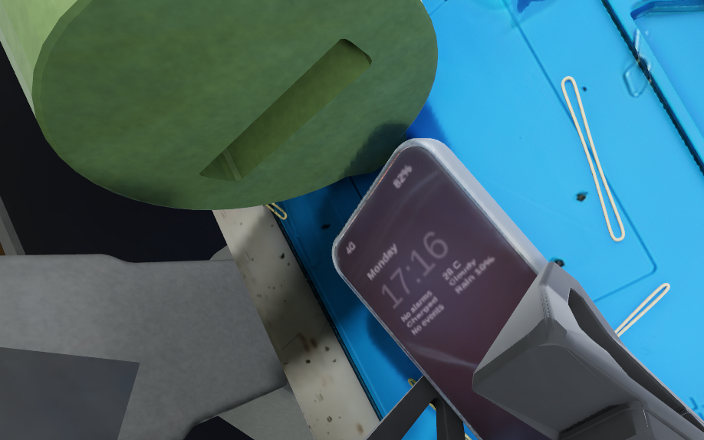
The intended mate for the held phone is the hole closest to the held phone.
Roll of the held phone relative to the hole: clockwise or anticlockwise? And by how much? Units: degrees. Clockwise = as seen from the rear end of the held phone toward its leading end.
anticlockwise, 13°

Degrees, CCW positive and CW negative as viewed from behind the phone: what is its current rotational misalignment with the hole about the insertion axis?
13°

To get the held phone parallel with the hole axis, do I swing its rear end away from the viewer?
yes

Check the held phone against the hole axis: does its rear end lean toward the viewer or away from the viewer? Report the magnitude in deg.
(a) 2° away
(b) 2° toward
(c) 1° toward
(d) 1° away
b

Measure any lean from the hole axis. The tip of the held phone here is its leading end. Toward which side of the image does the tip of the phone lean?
Left

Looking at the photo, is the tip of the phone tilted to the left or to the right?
To the left.

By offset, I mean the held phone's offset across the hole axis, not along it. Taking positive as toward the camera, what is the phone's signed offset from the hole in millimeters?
-13.3 mm

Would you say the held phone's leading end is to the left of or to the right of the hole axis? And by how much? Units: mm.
right, 17.5 mm

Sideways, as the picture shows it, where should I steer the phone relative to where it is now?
Further left
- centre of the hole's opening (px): (282, 120)
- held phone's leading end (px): (370, 195)
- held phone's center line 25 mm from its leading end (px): (409, 241)
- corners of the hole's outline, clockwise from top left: (197, 175), (343, 36), (375, 61), (238, 182)
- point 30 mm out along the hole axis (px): (317, 191)
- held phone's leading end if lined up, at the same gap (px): (322, 201)
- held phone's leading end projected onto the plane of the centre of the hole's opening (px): (334, 123)
